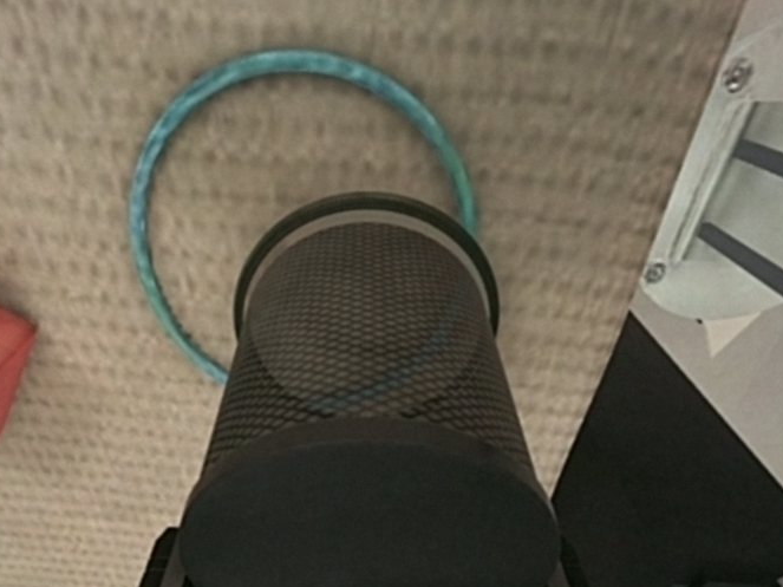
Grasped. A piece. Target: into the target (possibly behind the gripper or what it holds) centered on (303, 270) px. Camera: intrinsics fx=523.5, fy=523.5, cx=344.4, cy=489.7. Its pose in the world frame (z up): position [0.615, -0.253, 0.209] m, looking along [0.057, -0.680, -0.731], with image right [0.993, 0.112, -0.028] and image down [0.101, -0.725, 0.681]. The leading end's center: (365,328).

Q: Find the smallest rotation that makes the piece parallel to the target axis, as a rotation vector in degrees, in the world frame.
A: [-7, -1, 0]
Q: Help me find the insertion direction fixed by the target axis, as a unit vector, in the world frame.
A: [0.00, 0.00, -1.00]
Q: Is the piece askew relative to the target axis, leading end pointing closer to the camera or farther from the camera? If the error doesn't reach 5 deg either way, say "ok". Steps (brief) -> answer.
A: Leading end at (365,328)
50 mm back along its center line: (364,426)
If it were straight, that would be at (365,409)
The difference has a component of 17.5 px farther from the camera
At about 2.93 px/mm, that's 17.5 / 2.93 = 6.0 mm
Its rear end leans asin(6.0 / 50) = 7° that way, so its leading end points closer to the camera
So: Closer
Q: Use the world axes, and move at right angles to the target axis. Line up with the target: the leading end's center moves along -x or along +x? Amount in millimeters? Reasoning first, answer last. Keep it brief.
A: Move right ≈ -24.5 mm, along [1.00, -0.01, 0.00]
Move farther from the camera ≈ -5.1 mm, along [-0.01, -1.00, 0.00]
x: -24.5 × 1.0 + -5.1 × -0.01 = -24.4 mm
So: 24.4 mm -x
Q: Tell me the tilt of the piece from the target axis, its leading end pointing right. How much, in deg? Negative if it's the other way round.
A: -1
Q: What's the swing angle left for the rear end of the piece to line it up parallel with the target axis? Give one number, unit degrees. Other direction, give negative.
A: 1
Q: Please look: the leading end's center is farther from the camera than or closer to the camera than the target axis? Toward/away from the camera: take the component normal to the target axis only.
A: Farther
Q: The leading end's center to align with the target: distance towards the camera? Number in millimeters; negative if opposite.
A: 5.1
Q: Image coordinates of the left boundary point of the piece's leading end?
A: (235,312)
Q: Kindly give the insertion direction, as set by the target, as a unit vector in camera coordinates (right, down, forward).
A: [0.03, -0.68, 0.73]
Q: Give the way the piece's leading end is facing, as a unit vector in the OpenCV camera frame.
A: [0.03, -0.76, 0.64]
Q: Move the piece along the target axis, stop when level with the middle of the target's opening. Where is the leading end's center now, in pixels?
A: (364,291)
